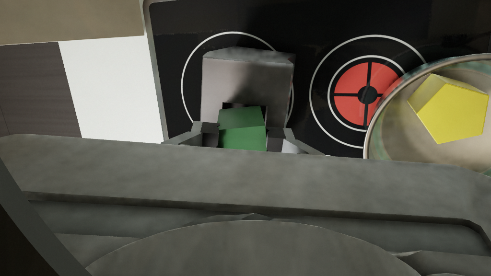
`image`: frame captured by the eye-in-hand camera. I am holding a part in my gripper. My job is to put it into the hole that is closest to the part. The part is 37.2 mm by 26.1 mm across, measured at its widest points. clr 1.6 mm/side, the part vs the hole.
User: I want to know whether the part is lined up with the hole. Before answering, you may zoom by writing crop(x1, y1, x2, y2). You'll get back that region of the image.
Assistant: crop(200, 60, 320, 180)
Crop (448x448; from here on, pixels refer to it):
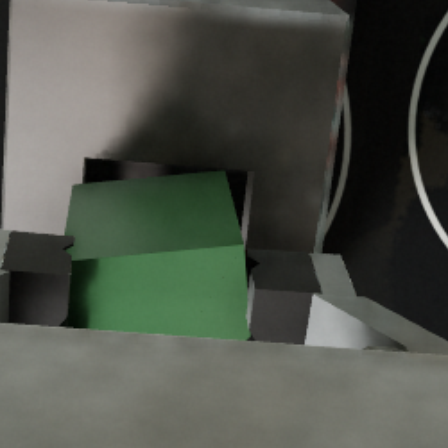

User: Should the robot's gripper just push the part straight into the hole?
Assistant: Not yet. Twist the part 10° clockwise, as seen from its tail end. Then guide it straight in.

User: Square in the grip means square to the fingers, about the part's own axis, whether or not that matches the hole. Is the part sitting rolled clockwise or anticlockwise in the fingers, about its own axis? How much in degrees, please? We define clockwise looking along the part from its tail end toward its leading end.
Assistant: Anticlockwise, 10°

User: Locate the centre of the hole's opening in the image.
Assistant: (159, 274)

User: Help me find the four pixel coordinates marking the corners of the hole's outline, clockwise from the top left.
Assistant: (83, 157), (254, 171), (229, 383), (70, 371)

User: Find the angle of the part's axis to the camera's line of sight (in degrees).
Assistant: 21°

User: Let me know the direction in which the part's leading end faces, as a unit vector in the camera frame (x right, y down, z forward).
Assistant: [-0.03, -0.38, 0.93]

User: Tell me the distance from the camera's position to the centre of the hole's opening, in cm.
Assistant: 20.6 cm

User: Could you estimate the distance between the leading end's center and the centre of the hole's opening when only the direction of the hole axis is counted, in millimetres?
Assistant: 1.1 mm

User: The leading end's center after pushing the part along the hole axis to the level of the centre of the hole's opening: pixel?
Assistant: (158, 275)
